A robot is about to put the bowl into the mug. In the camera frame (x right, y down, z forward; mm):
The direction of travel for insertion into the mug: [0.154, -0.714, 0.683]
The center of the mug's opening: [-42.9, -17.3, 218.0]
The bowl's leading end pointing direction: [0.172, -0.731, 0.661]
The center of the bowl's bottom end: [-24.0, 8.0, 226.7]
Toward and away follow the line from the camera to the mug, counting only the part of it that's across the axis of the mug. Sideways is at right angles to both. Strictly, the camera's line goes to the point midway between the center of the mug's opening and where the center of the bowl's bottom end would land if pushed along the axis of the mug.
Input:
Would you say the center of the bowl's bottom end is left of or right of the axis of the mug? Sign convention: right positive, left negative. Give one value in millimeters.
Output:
27.5

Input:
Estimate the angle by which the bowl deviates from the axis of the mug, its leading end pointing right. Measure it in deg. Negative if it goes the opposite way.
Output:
0

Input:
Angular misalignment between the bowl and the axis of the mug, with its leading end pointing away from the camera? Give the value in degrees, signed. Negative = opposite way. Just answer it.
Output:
-2

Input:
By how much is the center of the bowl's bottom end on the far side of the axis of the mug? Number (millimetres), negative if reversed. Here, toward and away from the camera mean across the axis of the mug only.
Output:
15.4
